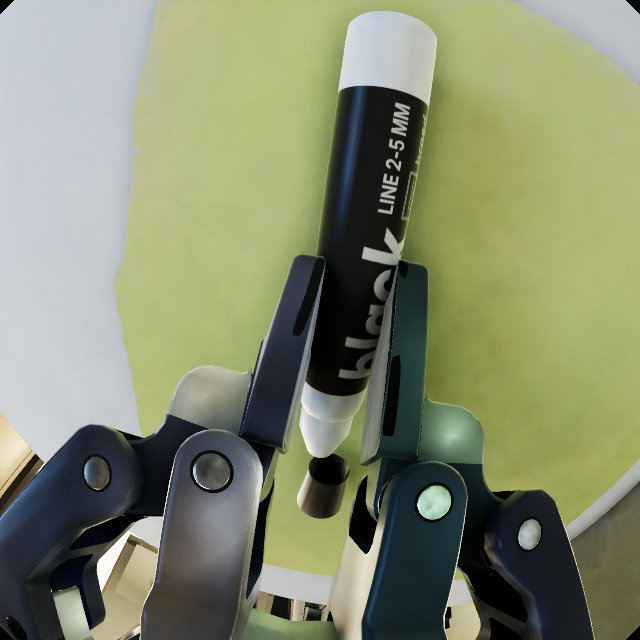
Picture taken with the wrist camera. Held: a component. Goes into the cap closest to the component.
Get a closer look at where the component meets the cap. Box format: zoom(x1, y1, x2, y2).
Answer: zoom(210, 280, 460, 530)
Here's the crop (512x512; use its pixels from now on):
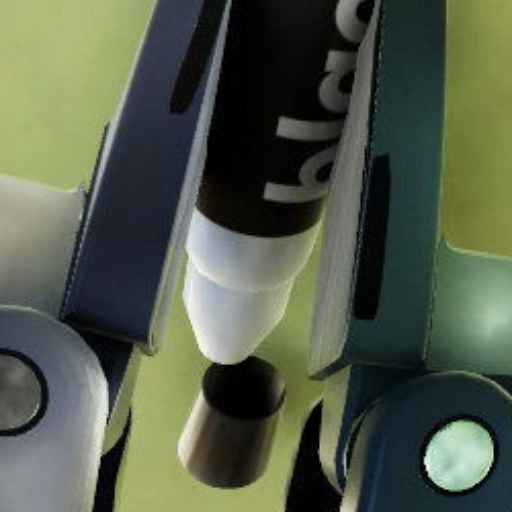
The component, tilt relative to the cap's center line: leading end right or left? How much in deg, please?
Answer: Right, 1.1°
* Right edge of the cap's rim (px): [285, 396]
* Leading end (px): [224, 343]
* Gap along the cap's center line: 18 mm
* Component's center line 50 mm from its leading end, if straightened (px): [296, 34]
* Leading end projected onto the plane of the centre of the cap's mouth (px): [208, 407]
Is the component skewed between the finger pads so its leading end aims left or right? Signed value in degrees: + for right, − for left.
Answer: 0.6
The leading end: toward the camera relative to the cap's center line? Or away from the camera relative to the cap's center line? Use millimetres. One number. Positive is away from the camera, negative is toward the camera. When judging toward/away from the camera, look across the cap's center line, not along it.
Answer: -6
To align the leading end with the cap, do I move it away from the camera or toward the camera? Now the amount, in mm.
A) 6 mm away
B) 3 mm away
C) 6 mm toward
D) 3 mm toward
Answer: A
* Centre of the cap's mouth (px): [244, 386]
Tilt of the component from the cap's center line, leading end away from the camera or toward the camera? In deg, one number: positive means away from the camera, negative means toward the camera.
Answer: -1.0
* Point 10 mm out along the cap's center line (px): [255, 352]
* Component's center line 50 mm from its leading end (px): [288, 30]
